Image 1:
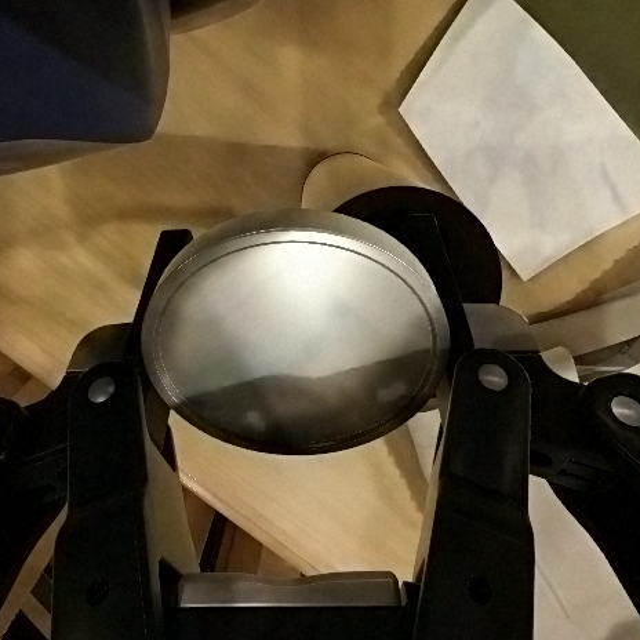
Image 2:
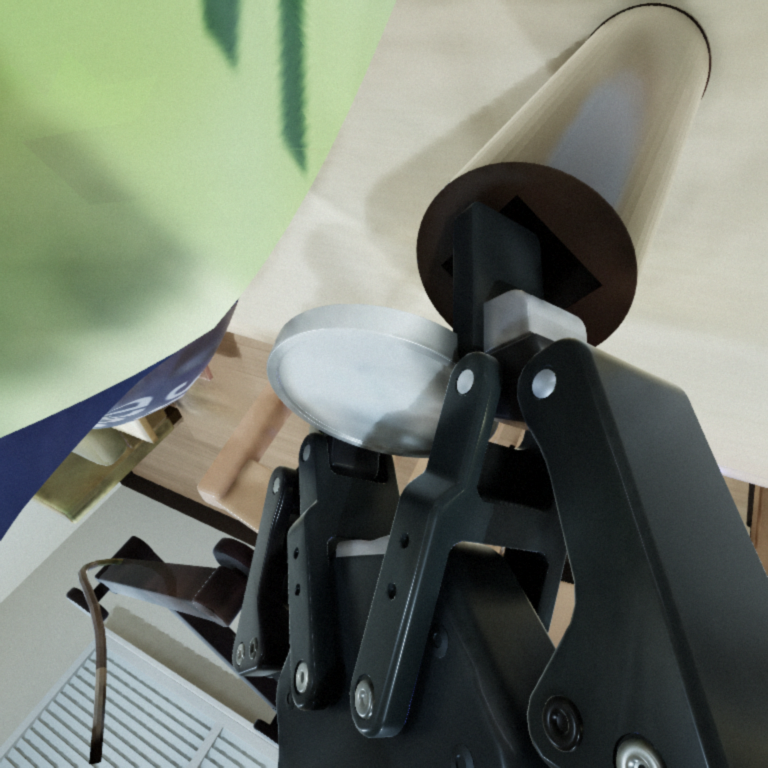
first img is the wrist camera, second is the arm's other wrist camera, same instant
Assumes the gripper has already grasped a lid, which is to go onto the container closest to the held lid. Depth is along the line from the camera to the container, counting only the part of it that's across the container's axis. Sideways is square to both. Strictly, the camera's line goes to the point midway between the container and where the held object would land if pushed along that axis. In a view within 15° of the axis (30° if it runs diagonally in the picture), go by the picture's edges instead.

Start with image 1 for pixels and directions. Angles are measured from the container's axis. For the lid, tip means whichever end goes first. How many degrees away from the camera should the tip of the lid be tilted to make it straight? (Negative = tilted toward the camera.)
18°
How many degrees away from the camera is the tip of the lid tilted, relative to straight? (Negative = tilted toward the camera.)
-18°
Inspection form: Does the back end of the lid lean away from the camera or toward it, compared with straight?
The back end leans 18° away from the camera.
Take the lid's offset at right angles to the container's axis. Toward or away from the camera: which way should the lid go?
Away from the camera
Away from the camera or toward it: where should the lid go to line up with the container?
Away from it
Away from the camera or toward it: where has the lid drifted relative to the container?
Toward it
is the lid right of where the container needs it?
no
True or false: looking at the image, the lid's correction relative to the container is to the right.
True
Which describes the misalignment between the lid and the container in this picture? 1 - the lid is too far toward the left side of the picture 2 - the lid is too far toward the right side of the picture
1
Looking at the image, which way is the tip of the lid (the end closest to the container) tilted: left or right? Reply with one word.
right
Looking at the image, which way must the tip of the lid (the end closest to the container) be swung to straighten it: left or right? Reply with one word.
left
